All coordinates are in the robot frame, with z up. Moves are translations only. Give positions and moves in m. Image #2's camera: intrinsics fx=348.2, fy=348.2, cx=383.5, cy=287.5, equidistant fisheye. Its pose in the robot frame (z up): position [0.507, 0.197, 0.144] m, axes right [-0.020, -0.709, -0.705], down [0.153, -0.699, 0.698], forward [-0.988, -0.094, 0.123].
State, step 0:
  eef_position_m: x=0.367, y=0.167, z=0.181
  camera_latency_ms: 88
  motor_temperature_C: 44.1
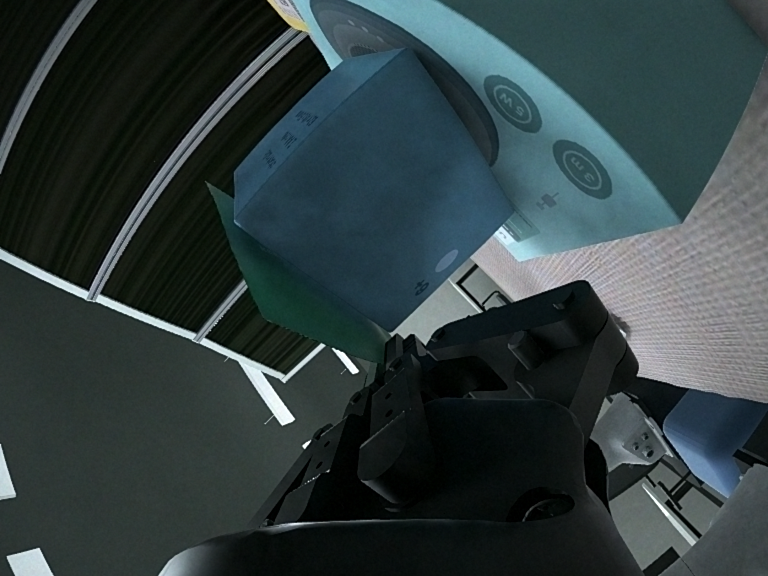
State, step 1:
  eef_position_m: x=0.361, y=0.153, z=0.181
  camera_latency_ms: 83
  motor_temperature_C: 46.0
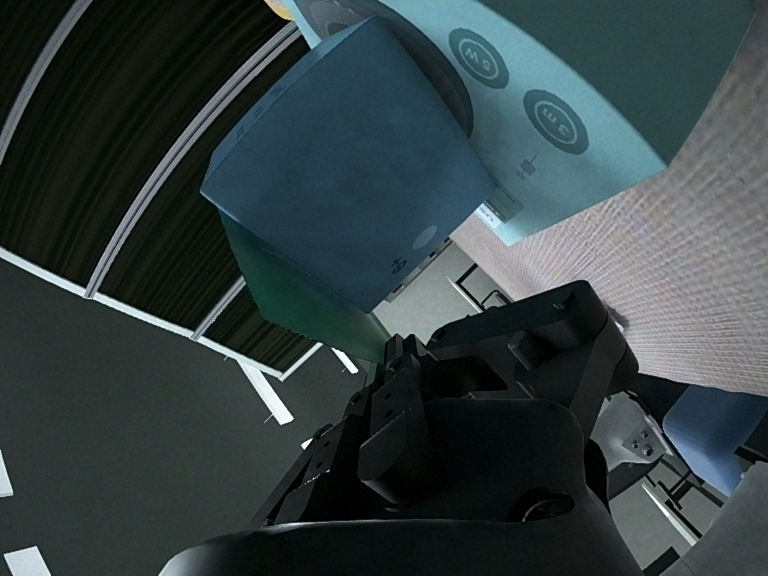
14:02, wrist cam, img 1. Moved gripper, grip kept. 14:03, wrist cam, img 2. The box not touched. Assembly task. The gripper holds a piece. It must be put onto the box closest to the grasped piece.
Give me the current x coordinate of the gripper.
0.361 m
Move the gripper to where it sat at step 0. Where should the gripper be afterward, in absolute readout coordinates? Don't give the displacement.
x=0.367, y=0.167, z=0.181
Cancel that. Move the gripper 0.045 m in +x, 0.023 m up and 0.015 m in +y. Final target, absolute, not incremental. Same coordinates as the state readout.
x=0.406, y=0.168, z=0.204
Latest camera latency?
83 ms
